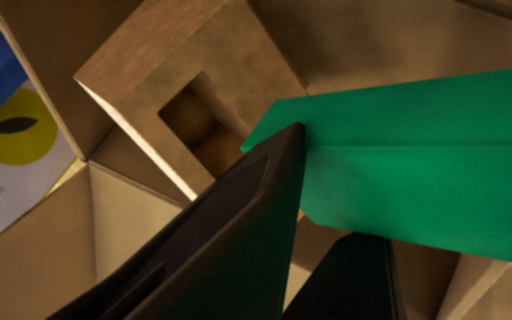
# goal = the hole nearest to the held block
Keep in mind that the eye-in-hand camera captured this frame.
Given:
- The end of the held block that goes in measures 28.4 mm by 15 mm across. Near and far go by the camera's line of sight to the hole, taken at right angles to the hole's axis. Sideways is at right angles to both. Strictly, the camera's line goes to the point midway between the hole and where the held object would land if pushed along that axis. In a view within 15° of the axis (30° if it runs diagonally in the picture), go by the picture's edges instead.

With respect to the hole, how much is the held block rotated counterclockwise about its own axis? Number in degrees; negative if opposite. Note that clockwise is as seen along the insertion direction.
3
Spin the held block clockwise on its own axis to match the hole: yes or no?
yes
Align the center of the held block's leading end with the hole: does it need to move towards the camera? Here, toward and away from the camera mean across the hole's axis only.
yes
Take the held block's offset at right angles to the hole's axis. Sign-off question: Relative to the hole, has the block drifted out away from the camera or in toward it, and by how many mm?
Out away from the camera, 5.4 mm
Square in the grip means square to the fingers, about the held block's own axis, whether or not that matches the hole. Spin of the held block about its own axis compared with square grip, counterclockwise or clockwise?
counterclockwise
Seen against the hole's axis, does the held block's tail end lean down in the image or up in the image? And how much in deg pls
up, 15 degrees
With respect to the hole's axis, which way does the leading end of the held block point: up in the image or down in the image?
down
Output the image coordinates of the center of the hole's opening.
[213, 130]
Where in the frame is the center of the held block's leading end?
[295, 163]
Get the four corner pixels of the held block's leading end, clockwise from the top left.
[275, 98], [346, 177], [314, 225], [237, 148]
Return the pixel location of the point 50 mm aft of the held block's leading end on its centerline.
[485, 171]
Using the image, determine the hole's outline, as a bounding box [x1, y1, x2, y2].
[156, 69, 263, 187]
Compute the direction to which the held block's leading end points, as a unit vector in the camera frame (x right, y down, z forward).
[-0.53, -0.02, 0.85]
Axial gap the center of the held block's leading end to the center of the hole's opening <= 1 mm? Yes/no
no
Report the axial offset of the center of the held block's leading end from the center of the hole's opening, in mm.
33.1 mm
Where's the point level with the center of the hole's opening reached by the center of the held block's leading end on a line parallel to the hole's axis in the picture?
[232, 130]
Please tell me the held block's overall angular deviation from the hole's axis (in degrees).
15 degrees
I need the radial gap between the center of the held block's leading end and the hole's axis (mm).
6.0 mm
